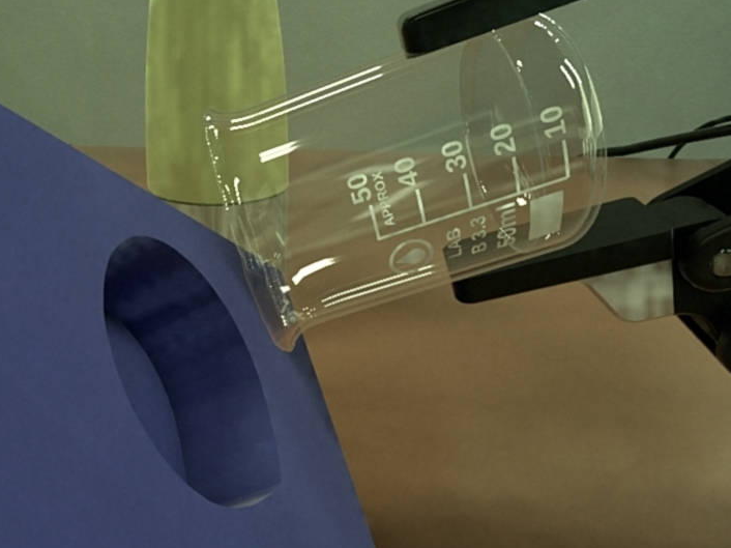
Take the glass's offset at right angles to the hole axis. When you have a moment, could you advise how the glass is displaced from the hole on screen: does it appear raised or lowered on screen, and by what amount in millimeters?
Raised, 19.1 mm
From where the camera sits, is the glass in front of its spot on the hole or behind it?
behind
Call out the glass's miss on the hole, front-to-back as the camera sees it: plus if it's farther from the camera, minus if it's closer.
+26.4 mm
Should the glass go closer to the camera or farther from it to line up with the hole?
Closer
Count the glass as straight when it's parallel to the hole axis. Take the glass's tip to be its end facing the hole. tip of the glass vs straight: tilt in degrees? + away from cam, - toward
-13°
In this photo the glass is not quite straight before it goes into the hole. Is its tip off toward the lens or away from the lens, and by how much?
Toward the lens, 13°
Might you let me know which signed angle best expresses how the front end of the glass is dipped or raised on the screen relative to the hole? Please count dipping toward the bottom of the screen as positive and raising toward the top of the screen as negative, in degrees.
-8°
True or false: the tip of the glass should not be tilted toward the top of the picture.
True
